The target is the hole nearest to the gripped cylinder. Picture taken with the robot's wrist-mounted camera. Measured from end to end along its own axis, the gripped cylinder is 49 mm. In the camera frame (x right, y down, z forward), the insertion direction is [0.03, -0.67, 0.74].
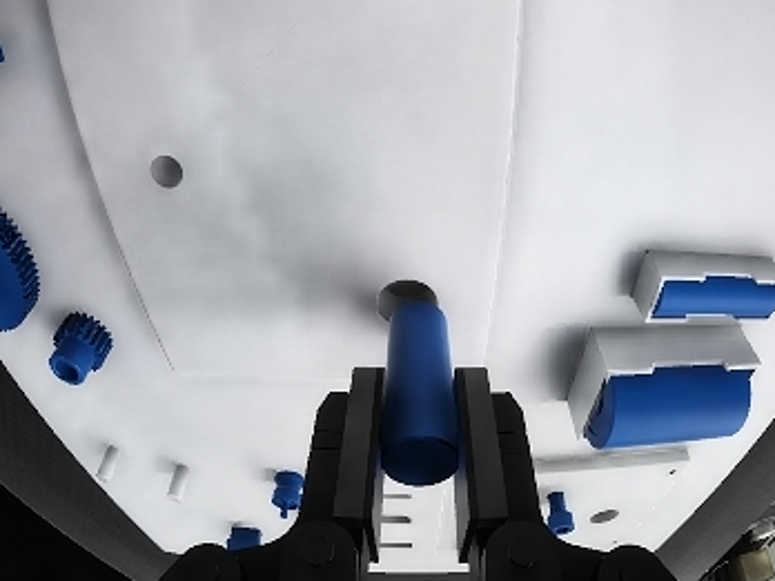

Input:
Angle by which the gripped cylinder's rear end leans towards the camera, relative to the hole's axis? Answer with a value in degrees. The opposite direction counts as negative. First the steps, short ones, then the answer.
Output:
If it were straight, the gripped cylinder would be seen about 42° from end-on
It's seen about 34° from end-on
Its rear end leans 42 - 34 = 8° closer to the camera, so its leading end points farther from the camera
Answer: 8
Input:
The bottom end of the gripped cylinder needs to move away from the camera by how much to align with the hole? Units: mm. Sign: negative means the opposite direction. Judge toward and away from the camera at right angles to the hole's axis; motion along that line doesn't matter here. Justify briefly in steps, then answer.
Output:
Leading end at (418, 324), hole at (407, 304)
Gap along the axis ≈ 3.1 mm
Pushed straight in, it lands at (418, 317)
Its miss has a component of 12.8 px farther from the camera
Scale that way ≈ 2.72 px/mm
Offset = 12.8 / 2.72 = 4.7 mm
Answer: -4.7
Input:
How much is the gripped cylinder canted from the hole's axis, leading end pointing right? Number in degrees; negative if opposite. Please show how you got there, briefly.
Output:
Leading end at (418, 324)
30 mm back along its center line: (419, 399)
If it were straight, that would be at (419, 411)
The difference has a component of 0.2 px left
At about 4.33 px/mm, that's 0.2 / 4.33 = 0.0 mm
Its rear end leans asin(0.0 / 30) = 0° that way
Answer: 0
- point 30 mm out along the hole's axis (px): (406, 388)
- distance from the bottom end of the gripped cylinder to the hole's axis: 5.6 mm
